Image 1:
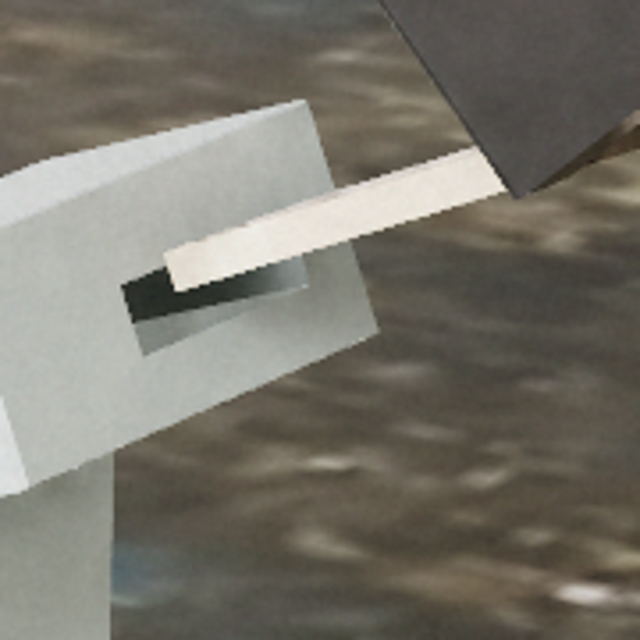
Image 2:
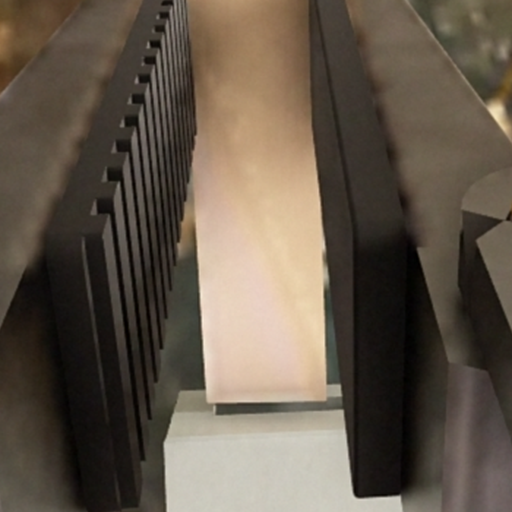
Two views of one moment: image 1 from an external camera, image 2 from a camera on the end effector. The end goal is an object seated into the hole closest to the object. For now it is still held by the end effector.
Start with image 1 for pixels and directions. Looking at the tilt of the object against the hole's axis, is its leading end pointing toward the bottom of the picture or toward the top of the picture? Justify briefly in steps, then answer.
Leading end at (243, 245)
20 mm back along its center line: (464, 176)
If it were straight, that would be at (468, 195)
The difference has a component of 19.1 px toward the top of the picture
At about 15.53 px/mm, that's 19.1 / 15.53 = 1.2 mm
Its tail end leans asin(1.2 / 20) = 3° that way, so its leading end points toward the bottom of the picture
So: Down

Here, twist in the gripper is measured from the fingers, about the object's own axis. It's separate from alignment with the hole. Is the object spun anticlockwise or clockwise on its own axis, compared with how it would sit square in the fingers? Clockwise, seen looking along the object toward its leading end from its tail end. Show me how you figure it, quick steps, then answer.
Across its leading end, its midline runs from (236, 226) to (249, 264)
Square in the fingers, that would run from (236, 226) to (250, 264)
So it's rolled about 2° clockwise
So: Clockwise

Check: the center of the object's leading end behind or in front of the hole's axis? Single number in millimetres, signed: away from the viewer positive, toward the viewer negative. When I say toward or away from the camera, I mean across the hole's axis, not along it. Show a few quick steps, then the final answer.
Image 1: leading end at (243, 245), hole at (216, 284)
Image 2: leading end at (267, 398), hole at (281, 405)
Let g be the gap along the axis, d the offset away from image 1's camera, and s the offset downward in image 1
s ≈ -2.2 mm
In image 1 it looks 2.3 mm out along the axis: 0.74 g + 0.68 d = 2.3
In image 2 it looks -1.8 mm across the axis (right is positive): -0.99 d + 0.13 s = -1.8
Solving: g = 1.7 mm, d = 1.5 mm
So: 1.5
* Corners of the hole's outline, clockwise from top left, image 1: (120, 285), (288, 213), (310, 284), (142, 357)
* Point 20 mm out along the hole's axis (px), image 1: (440, 235)
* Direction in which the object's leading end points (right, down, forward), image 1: [-0.64, 0.19, 0.74]
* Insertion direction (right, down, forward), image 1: [-0.65, 0.13, 0.75]
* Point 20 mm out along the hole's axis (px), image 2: (277, 254)
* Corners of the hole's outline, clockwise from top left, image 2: (215, 401), (347, 396), (350, 409), (212, 415)
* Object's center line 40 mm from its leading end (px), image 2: (255, 86)
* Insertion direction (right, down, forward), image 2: [0.02, 0.99, 0.11]
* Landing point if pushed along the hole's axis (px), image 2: (267, 411)
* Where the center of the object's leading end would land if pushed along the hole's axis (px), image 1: (224, 249)
